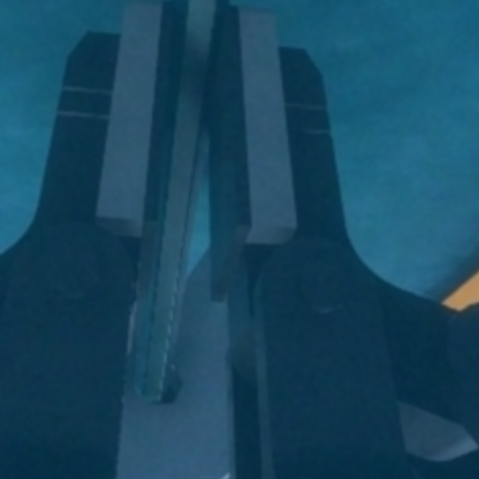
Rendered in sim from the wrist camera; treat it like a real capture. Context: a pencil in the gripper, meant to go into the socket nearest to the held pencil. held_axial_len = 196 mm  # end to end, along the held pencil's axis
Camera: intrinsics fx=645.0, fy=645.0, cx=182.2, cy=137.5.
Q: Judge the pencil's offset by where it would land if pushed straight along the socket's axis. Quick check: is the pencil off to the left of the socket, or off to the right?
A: It's off to the left.
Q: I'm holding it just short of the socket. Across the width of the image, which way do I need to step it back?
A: To the right.
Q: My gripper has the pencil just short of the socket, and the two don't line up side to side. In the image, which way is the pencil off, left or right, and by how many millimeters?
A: Left, 2.7 mm
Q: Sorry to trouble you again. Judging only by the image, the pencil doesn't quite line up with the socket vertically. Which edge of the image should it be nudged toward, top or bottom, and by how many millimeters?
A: Top, 1.5 mm
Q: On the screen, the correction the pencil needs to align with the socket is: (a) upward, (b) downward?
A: (a) upward
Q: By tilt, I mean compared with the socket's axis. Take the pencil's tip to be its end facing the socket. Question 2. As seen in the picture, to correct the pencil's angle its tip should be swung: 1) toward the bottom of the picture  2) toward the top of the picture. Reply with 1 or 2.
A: 2
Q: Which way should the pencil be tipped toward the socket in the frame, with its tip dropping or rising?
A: rising
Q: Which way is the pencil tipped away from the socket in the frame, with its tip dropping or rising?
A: dropping
